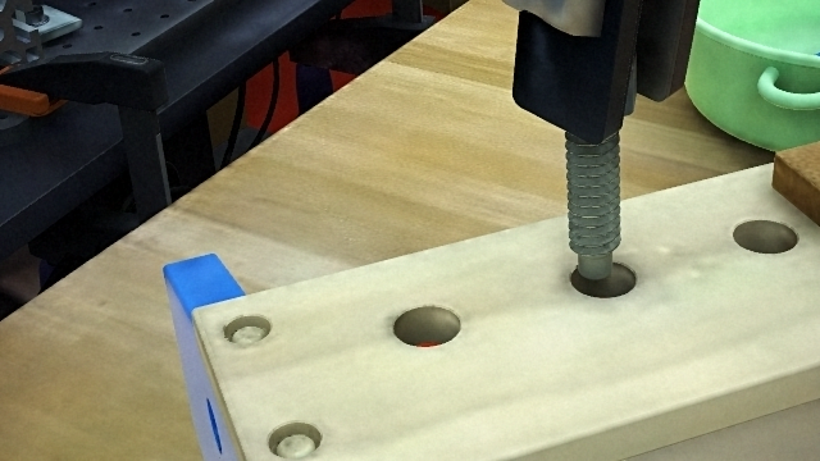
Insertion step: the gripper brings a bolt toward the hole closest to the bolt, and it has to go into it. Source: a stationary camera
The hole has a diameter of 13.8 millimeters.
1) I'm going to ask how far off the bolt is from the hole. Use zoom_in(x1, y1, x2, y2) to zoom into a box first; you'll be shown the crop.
zoom_in(480, 110, 740, 370)
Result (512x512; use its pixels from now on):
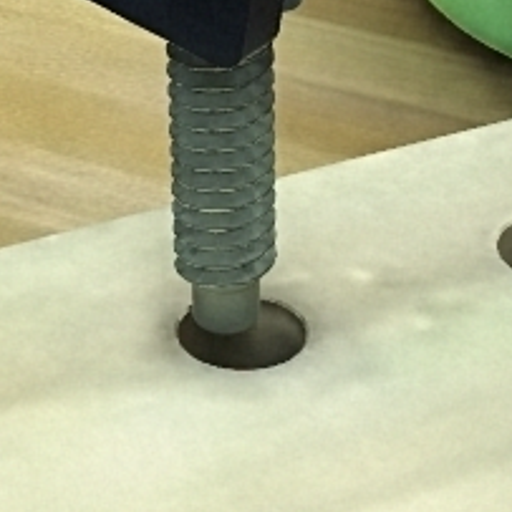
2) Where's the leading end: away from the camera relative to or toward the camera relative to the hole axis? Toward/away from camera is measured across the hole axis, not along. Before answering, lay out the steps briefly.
Leading end at (226, 317), hole at (241, 330)
Gap along the axis ≈ 1.1 mm
Pushed straight in, it lands at (226, 325)
Its miss has a component of 5.0 px away from the camera
Scale that way ≈ 5.24 px/mm
Offset = 5.0 / 5.24 = 1.0 mm
=> away
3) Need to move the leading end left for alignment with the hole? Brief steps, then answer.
Leading end at (226, 317), hole at (241, 330)
Gap along the axis ≈ 1.1 mm
Pushed straight in, it lands at (226, 325)
Its miss has a component of 15.3 px left
Scale that way ≈ 9.21 px/mm
Offset = 15.3 / 9.21 = 1.7 mm
=> no
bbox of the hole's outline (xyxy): [177, 294, 306, 368]
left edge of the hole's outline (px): (176, 328)
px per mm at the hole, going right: 9.2
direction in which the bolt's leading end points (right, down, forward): [0.10, 0.84, 0.54]
